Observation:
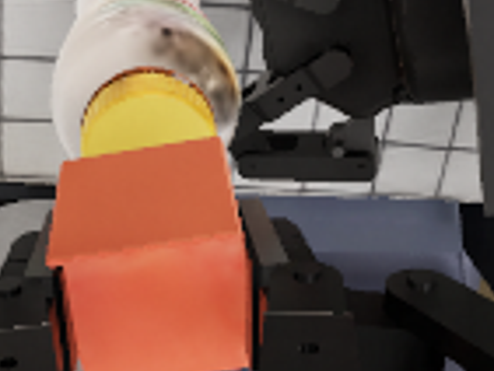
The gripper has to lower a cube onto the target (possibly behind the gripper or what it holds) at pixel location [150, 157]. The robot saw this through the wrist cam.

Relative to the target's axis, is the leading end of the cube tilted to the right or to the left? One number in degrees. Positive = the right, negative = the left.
1
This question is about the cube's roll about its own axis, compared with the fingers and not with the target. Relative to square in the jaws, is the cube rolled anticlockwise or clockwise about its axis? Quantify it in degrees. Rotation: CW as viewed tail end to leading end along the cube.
Anticlockwise, 7°
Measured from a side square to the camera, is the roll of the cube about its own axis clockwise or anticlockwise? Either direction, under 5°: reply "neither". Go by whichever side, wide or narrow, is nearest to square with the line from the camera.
Anticlockwise
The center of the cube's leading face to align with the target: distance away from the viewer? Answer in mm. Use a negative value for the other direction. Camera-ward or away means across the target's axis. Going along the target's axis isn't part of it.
3.5
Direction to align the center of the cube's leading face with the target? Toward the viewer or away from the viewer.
Away
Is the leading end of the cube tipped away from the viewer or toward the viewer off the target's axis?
Toward
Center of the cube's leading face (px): (154, 212)
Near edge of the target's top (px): (145, 92)
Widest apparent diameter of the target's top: 136 px
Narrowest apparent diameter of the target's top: 122 px
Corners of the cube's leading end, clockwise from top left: (59, 158), (221, 132), (238, 259), (95, 280)
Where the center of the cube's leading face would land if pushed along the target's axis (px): (149, 145)
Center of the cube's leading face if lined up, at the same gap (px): (154, 225)
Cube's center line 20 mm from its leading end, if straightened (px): (157, 259)
